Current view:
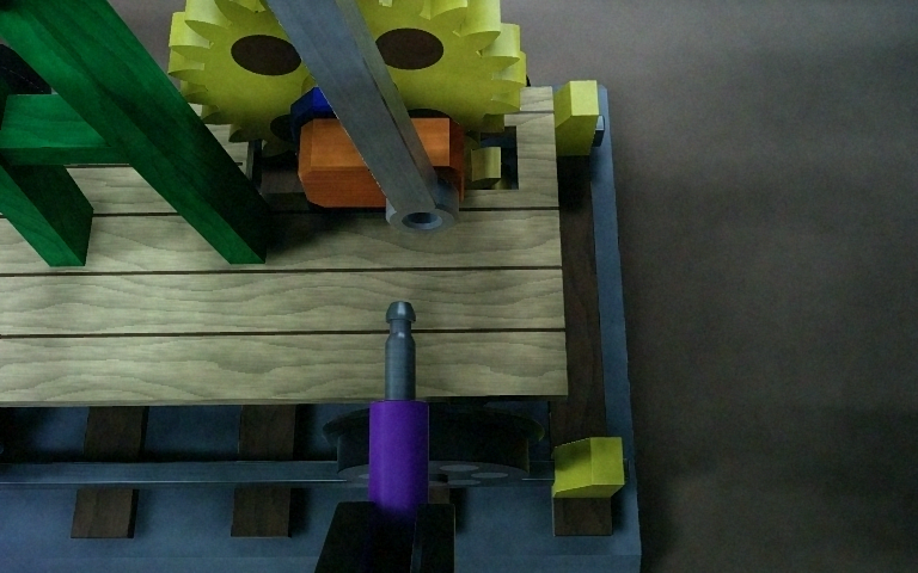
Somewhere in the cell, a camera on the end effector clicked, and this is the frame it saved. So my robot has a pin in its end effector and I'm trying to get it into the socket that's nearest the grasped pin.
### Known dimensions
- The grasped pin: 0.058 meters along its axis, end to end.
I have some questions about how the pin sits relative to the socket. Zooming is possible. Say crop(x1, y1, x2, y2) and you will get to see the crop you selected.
crop(210, 70, 590, 450)
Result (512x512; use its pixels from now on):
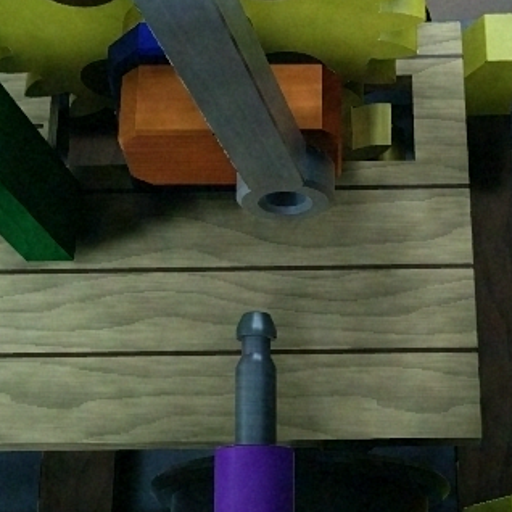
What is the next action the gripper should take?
Swing the pin's rear end 5.7 degrees toward the viewer, pivoting on its leading end. Shift the pin 4.1 mm to the right. Then slide it straight in.
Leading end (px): (256, 314)
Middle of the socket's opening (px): (285, 202)
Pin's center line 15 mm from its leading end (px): (255, 416)
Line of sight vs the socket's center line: 66.1 degrees
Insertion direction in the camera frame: [-0.01, -0.94, 0.34]
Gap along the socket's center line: 18.1 mm
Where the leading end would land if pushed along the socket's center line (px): (258, 201)
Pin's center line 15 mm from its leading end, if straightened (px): (254, 414)
